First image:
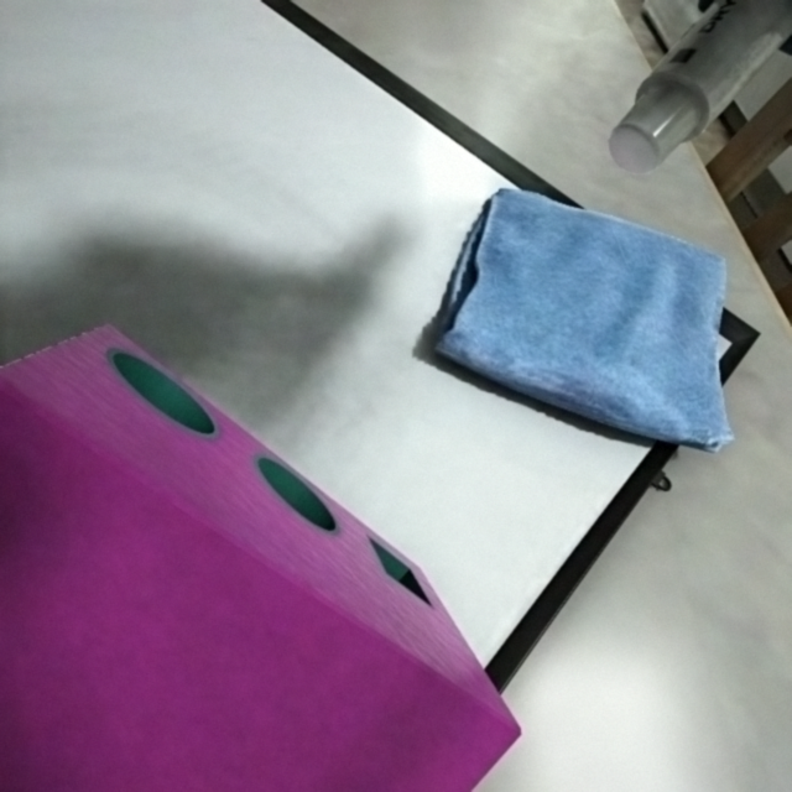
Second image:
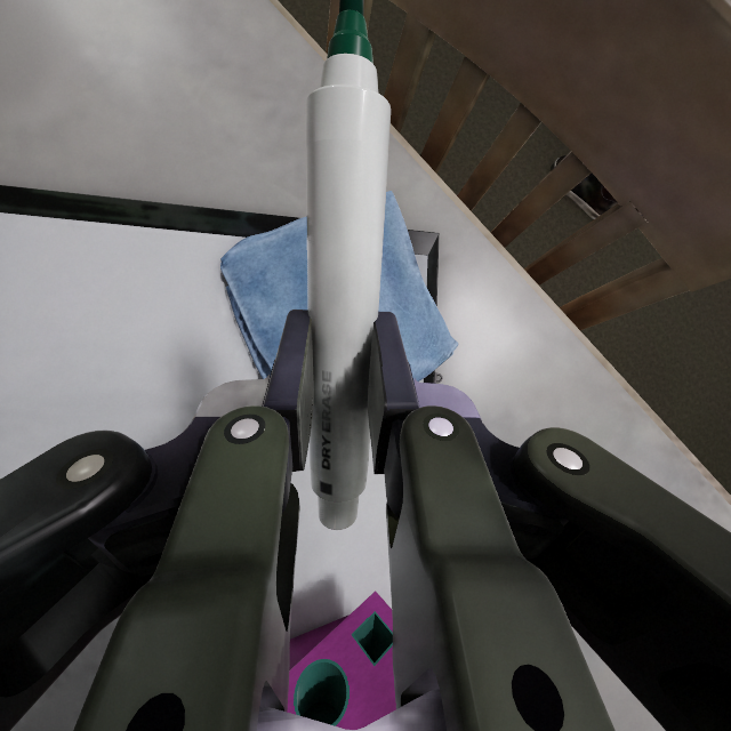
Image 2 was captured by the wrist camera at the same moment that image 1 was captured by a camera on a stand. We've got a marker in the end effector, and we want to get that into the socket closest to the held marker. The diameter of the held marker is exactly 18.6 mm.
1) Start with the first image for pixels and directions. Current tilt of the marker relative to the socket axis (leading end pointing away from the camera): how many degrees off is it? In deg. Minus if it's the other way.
-1.4
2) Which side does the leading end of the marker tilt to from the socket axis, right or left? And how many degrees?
Right, 1.0°
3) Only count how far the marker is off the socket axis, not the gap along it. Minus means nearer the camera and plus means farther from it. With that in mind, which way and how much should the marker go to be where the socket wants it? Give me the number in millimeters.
+1.3 mm
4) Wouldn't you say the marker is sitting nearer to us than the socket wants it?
Yes
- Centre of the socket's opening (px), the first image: [297, 493]
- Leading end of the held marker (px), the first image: [631, 152]
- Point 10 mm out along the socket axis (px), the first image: [328, 460]
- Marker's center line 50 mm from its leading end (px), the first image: [766, 2]
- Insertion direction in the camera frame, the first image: [-0.68, 0.73, -0.04]
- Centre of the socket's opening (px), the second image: [321, 692]
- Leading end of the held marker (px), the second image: [338, 515]
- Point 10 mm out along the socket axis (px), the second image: [322, 680]
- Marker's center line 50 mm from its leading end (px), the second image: [341, 379]
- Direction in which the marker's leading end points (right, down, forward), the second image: [-0.05, 0.94, 0.33]
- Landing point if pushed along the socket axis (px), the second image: [327, 694]
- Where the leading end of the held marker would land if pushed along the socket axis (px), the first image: [304, 501]
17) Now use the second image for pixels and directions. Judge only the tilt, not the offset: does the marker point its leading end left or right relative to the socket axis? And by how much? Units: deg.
Right, 1.4°
